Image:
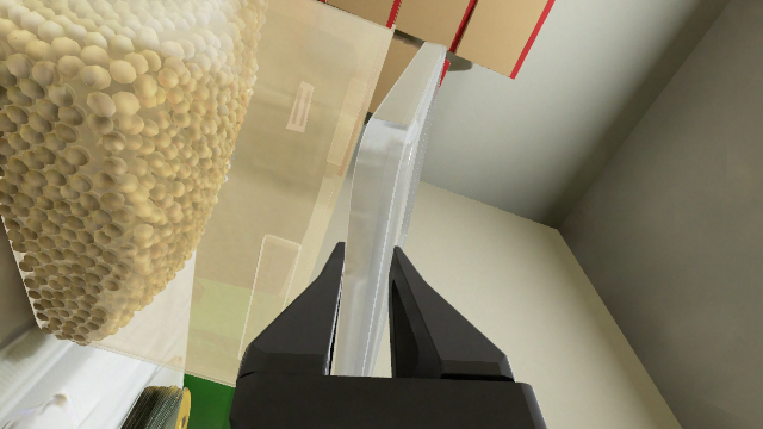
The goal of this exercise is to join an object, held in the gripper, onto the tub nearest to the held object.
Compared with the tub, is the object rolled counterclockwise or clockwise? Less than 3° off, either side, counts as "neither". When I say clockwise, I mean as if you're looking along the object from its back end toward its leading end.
neither
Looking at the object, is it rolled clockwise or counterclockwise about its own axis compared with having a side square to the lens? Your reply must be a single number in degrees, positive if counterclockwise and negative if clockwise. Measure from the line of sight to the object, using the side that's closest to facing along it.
33
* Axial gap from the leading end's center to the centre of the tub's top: 39 mm
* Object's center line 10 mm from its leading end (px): [397, 212]
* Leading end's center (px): [385, 209]
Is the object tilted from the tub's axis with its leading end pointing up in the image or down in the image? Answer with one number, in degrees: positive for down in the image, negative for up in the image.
6
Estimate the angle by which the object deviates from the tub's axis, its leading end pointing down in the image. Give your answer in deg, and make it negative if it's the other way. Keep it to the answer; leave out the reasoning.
6
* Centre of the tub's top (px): [340, 190]
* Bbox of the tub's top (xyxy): [262, 20, 397, 417]
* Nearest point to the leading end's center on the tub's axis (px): [386, 206]
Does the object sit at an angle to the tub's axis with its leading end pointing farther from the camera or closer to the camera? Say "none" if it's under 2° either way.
Farther
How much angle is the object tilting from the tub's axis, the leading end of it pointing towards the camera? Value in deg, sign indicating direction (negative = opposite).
-13
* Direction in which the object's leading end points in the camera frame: [-0.97, -0.22, 0.10]
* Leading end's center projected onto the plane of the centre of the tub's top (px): [338, 193]
